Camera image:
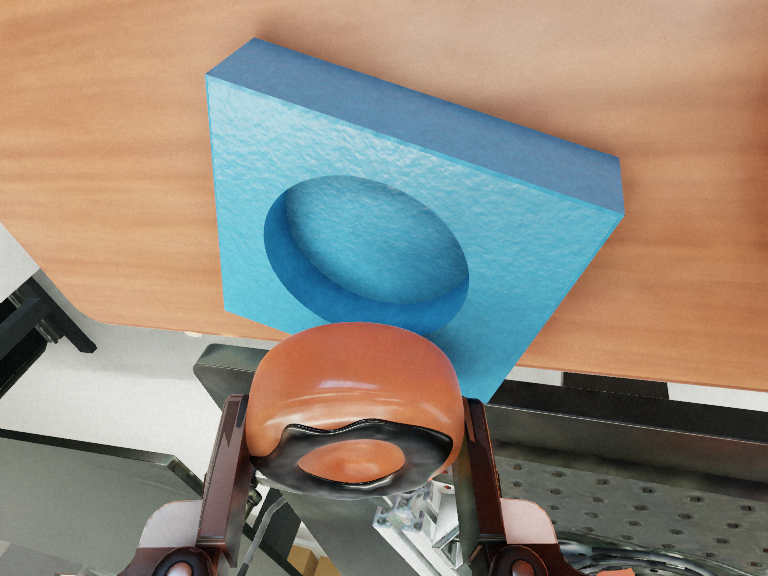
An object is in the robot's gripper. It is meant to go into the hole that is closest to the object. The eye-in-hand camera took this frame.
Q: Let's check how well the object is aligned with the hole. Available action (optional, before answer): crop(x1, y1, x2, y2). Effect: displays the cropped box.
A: crop(120, 100, 590, 570)
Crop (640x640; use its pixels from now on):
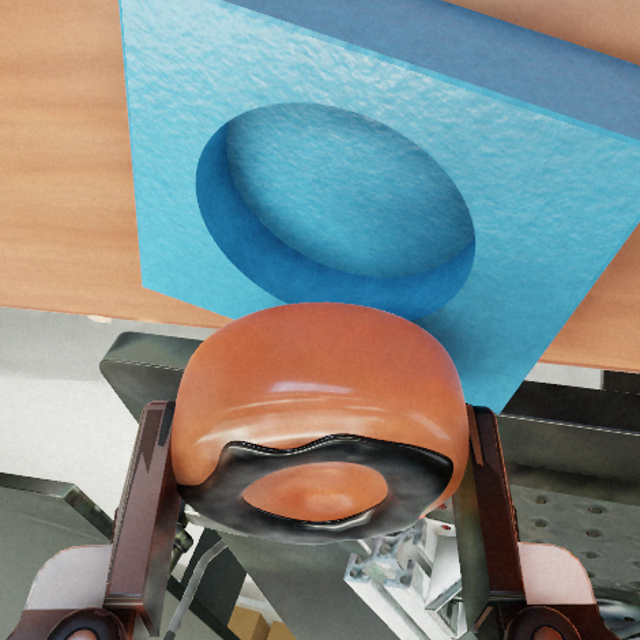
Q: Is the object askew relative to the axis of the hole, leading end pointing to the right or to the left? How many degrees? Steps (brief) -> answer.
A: Leading end at [322, 382]
20 mm back along its center line: [321, 468]
If it were straight, that would be at [291, 464]
The difference has a component of 29.2 px to the right
At about 5.01 px/mm, that's 29.2 / 5.01 = 5.8 mm
Its back end leans asin(5.8 / 20) = 17° that way, so its leading end points to the left
Final answer: 17° left
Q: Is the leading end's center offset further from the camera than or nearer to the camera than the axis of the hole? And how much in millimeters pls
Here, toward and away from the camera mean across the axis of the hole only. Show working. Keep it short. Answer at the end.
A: Leading end at [322, 382], hole at [330, 229]
Gap along the axis ≈ 19.8 mm
Pushed straight in, it lands at [348, 315]
Its miss has a component of 72.5 px further from the camera
Scale that way ≈ 2.86 px/mm
Offset = 72.5 / 2.86 = 25.3 mm
Final answer: 25.3 mm further
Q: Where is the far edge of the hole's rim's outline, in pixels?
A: [300, 310]
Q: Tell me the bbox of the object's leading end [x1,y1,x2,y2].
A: [187, 297, 454, 447]
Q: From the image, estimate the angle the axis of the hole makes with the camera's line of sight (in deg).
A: 47
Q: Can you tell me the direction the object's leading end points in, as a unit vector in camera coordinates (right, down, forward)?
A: [-0.03, -0.72, 0.70]
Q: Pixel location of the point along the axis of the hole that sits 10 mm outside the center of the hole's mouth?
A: [315, 262]
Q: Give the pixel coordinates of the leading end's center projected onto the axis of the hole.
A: [298, 297]
